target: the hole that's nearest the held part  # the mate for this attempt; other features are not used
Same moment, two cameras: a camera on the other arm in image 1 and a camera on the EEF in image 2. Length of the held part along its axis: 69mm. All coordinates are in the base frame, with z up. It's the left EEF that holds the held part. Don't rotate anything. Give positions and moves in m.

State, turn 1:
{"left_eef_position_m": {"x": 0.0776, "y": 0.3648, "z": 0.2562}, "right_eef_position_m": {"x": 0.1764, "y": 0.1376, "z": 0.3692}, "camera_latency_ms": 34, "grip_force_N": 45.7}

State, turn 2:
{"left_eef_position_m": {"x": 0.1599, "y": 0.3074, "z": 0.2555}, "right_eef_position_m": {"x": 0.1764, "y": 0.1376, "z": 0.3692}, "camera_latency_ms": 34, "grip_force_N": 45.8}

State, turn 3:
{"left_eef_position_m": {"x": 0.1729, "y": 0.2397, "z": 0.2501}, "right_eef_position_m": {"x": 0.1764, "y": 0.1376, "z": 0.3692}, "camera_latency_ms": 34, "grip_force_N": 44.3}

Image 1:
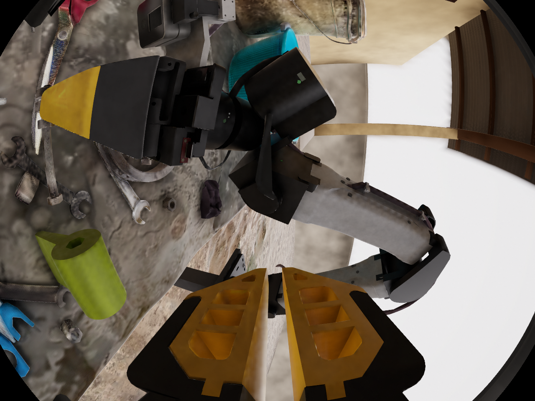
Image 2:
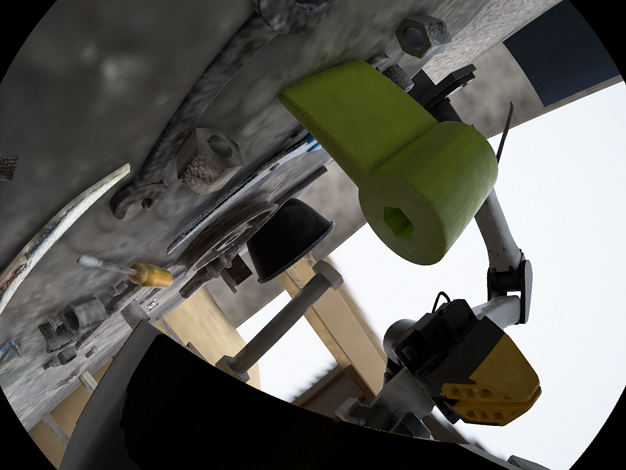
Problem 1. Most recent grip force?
44.3 N
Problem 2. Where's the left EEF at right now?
{"x": 0.1729, "y": 0.2397, "z": 0.2501}
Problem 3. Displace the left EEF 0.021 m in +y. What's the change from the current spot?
{"x": 0.0000, "y": 0.0210, "z": 0.0000}
